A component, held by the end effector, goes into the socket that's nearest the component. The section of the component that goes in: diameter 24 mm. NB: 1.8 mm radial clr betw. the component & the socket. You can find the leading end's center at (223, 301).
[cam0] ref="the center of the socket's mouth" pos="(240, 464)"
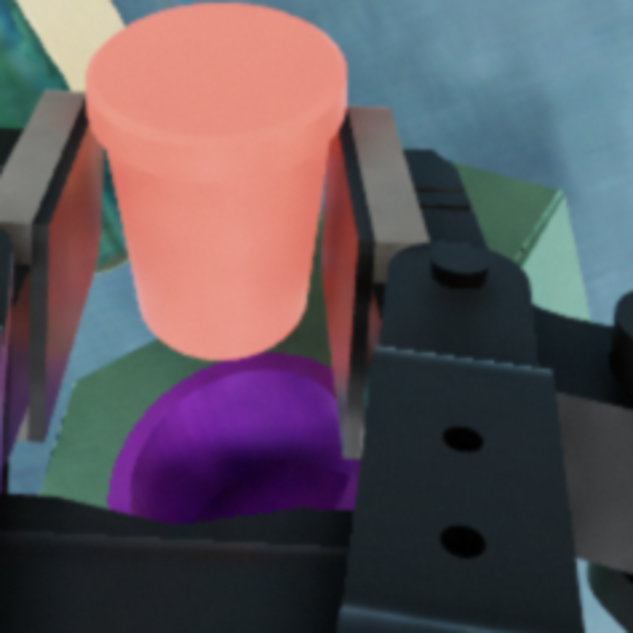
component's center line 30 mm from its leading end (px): (216, 93)
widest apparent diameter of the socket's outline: 238 px
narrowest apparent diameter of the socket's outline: 187 px
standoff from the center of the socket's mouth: 14 mm
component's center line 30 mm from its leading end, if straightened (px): (150, 106)
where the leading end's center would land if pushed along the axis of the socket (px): (254, 383)

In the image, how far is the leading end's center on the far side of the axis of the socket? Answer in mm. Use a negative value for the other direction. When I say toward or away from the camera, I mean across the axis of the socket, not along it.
11
